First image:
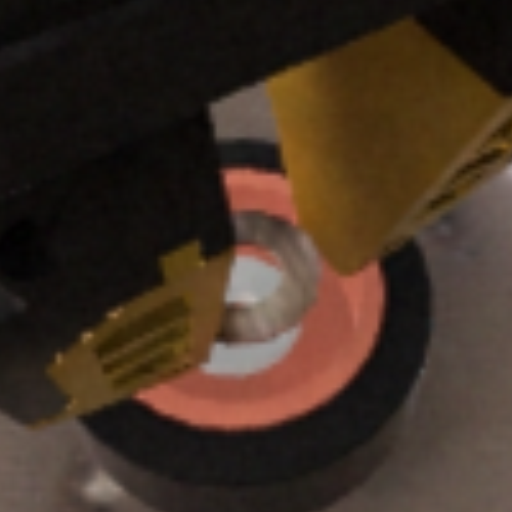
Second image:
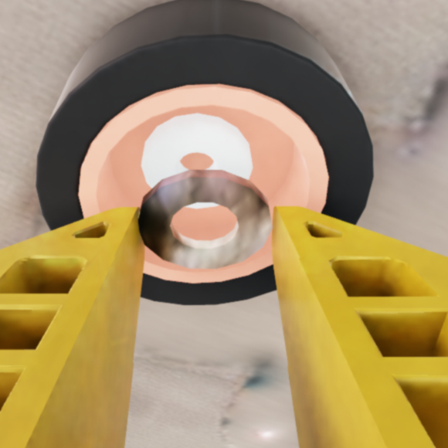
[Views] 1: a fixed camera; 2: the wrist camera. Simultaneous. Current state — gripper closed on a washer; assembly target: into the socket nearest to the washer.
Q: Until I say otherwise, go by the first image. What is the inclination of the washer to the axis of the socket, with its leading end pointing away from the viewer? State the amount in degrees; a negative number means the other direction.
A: 1
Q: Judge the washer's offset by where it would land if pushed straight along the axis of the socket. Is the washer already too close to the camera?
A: Yes
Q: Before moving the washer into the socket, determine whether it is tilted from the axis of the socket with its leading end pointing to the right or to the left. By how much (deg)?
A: 0 degrees
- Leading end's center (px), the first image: [243, 278]
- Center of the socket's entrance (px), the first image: [236, 284]
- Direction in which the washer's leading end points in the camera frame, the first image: [-0.03, 0.57, 0.82]
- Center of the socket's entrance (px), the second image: [200, 198]
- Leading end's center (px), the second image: [204, 218]
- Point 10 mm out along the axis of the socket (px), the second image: [201, 237]
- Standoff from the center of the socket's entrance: 3.6 mm
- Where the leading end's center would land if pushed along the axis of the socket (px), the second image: [204, 205]
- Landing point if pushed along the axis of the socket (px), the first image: [245, 290]
